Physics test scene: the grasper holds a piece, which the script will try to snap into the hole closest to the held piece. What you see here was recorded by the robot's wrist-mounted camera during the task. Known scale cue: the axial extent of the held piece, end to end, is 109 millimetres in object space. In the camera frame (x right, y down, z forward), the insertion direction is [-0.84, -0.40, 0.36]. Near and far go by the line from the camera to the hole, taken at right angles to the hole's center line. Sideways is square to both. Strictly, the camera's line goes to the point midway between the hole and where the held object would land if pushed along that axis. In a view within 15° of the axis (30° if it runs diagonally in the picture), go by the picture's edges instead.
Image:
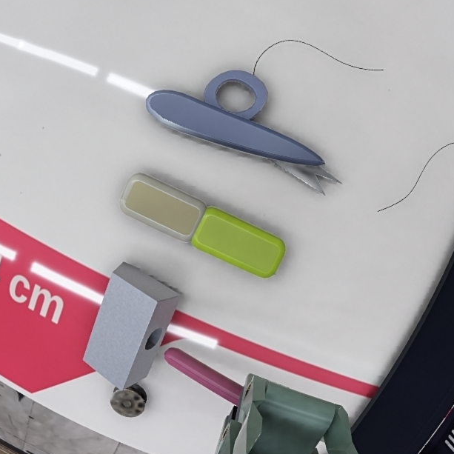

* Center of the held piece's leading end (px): (166, 351)
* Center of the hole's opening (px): (153, 339)
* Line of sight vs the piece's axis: 65 degrees
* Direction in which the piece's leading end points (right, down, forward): [-0.82, -0.33, 0.46]
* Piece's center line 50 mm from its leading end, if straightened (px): (243, 398)
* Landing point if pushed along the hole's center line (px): (148, 338)
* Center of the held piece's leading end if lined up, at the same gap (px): (171, 350)
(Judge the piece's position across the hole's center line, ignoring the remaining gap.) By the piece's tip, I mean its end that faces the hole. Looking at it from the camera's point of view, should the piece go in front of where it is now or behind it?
behind
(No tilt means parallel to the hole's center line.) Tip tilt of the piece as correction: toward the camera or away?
As correction, the tip should be tilted 7° toward the camera.
